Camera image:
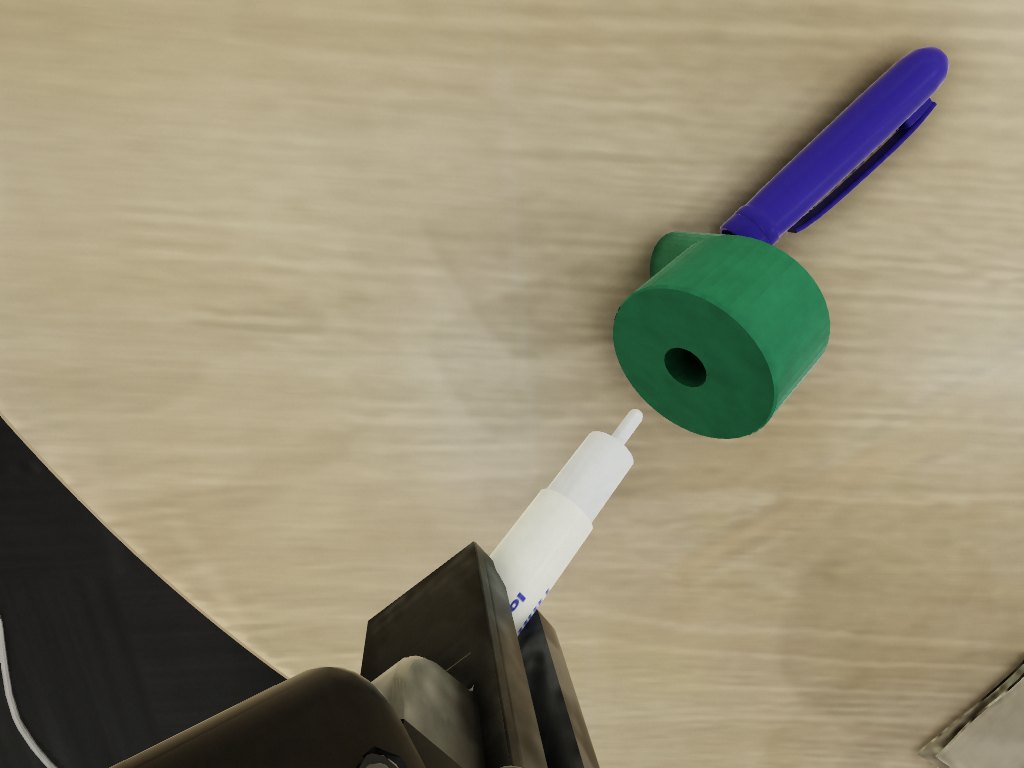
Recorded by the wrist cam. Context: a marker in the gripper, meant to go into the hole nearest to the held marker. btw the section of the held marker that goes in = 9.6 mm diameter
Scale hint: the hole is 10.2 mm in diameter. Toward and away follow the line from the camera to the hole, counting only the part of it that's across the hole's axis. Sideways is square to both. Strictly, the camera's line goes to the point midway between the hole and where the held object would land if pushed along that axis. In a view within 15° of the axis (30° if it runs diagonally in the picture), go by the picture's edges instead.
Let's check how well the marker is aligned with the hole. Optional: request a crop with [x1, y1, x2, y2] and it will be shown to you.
[400, 230, 720, 550]
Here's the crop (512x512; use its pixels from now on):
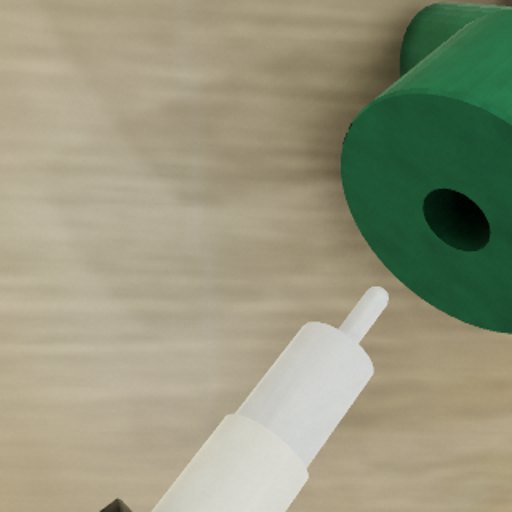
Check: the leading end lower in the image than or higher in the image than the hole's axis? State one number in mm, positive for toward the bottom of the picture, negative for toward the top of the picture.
-0.2
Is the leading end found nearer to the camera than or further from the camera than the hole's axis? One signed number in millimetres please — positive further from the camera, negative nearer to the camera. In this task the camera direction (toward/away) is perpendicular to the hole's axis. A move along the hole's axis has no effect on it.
-4.1
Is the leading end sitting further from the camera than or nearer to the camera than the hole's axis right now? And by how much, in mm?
Nearer, 4.1 mm
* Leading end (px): (382, 289)
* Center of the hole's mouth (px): (455, 220)
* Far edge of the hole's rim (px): (438, 237)
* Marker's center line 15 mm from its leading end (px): (315, 380)
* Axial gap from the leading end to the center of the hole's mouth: 18.9 mm
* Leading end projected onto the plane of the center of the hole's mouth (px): (469, 204)
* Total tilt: 8°
